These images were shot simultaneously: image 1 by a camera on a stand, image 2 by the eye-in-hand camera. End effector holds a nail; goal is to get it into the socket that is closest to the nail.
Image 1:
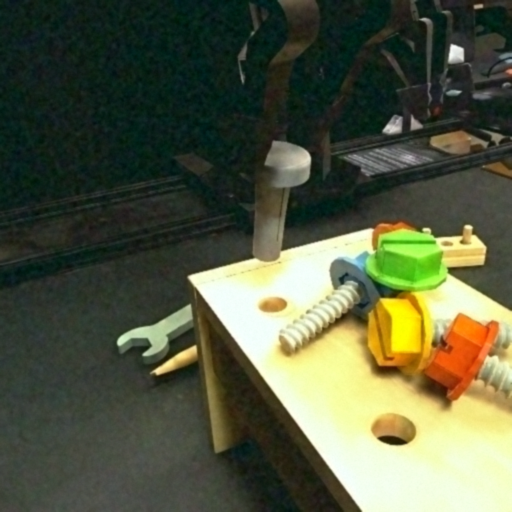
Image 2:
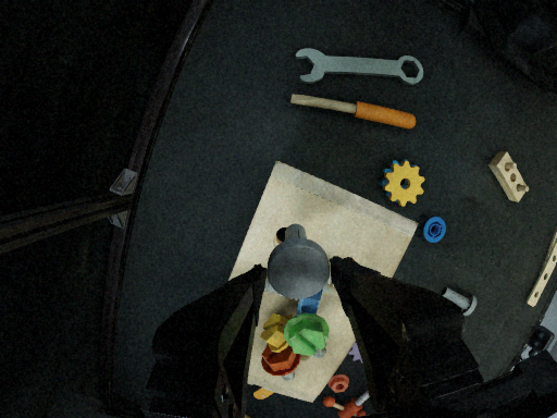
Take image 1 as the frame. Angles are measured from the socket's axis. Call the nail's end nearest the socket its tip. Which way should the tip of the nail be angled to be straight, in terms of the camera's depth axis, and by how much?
Toward the camera, 6°
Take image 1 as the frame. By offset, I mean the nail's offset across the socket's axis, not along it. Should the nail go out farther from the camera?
No
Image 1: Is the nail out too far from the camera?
Yes
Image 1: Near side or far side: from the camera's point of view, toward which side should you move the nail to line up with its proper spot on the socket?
Near side
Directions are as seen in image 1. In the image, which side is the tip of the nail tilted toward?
Left
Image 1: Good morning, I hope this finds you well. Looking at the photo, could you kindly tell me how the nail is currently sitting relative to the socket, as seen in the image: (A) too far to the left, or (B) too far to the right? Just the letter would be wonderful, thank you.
A
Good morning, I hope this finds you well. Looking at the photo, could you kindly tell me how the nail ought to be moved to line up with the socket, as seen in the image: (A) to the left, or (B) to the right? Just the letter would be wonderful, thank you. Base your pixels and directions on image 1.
B
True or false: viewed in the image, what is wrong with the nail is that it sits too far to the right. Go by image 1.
False
